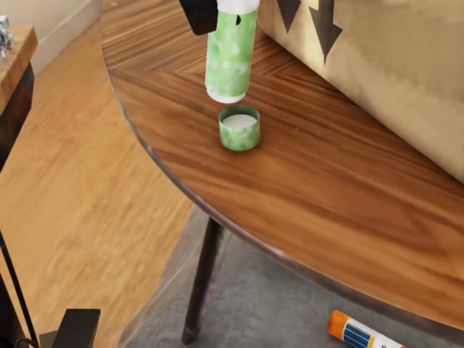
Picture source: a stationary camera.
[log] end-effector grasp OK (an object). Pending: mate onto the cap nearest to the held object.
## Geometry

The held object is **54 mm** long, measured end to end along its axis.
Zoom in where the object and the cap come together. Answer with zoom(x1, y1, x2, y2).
zoom(110, 0, 390, 280)
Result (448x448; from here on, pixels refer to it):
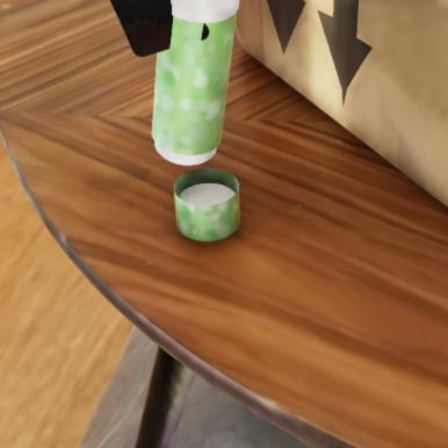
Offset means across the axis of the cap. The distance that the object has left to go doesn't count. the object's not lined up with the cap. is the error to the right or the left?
to the left
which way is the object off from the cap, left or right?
left
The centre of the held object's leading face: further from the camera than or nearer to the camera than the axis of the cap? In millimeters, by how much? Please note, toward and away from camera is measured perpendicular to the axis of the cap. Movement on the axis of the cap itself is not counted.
nearer, 7 mm
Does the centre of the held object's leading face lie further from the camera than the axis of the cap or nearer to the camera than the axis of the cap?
nearer
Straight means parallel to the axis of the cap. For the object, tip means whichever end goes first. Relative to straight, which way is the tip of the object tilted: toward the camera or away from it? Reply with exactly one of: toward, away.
away
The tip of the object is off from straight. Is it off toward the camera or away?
away
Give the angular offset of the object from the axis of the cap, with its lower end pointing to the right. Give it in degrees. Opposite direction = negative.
-7
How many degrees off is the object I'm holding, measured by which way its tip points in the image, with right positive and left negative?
-7°
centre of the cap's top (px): (207, 199)
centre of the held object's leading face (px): (185, 149)
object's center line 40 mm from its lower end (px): (197, 12)
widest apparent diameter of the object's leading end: 62 px
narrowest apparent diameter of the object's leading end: 36 px
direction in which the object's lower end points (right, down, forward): [-0.08, 0.73, 0.68]
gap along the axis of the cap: 22 mm
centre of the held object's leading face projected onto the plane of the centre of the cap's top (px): (190, 215)
